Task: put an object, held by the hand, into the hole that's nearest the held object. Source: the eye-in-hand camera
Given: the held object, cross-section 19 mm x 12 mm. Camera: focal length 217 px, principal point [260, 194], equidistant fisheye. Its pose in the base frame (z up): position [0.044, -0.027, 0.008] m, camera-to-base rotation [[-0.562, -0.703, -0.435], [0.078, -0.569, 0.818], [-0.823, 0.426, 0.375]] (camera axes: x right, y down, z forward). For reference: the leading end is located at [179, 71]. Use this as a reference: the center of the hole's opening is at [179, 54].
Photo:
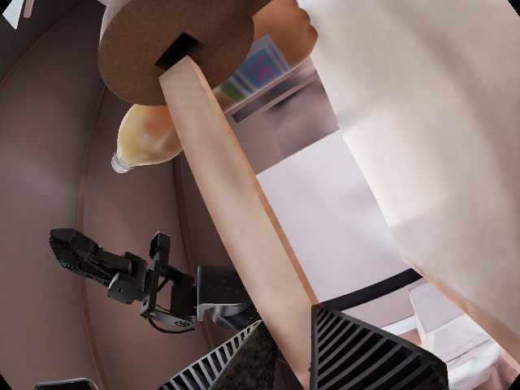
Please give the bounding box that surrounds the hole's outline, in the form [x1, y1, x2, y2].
[153, 31, 205, 74]
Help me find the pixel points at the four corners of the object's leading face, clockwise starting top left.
[158, 77], [187, 54], [199, 67], [171, 87]
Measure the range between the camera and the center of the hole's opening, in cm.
11.7 cm
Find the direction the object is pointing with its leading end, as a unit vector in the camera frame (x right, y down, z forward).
[-0.44, -0.88, 0.18]
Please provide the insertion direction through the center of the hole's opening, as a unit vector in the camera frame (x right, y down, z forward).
[-0.40, -0.90, 0.15]
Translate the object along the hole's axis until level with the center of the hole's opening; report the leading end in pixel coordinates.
[178, 69]
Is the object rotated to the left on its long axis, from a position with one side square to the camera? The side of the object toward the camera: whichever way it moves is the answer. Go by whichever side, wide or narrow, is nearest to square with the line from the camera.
Yes
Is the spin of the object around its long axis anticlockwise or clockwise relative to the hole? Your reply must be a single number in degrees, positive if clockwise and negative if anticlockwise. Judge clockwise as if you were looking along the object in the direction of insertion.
14
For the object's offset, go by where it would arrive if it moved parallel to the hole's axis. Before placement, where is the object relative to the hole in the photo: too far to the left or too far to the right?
It's too far to the left.
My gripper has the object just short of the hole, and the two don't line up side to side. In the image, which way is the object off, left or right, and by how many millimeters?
Left, 3.0 mm
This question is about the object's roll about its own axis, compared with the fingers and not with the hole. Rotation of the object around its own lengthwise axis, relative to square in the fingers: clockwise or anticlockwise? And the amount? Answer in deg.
Clockwise, 8 degrees
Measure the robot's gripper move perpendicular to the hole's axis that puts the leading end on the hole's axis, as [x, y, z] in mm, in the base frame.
[4.4, -5.7, -7.6]
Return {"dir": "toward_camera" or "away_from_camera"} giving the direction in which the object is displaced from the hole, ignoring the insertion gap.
{"dir": "away_from_camera"}
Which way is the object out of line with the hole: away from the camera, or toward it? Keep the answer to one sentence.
It is out of line away from the camera.
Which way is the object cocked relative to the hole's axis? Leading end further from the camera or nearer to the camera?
Further
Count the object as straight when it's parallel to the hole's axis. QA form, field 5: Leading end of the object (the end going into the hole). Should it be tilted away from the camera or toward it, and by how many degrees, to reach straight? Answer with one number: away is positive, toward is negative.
-2°
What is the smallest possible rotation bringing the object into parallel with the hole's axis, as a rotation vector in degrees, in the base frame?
[-2, 3, 0]
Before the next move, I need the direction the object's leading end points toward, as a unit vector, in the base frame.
[0.79, 0.61, 0.06]
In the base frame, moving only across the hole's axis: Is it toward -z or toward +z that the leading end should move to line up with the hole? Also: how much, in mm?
-z, 7.6 mm
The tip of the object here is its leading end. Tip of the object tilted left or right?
Left
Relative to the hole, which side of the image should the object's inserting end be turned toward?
Right
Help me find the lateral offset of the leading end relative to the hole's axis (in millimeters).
10.5 mm
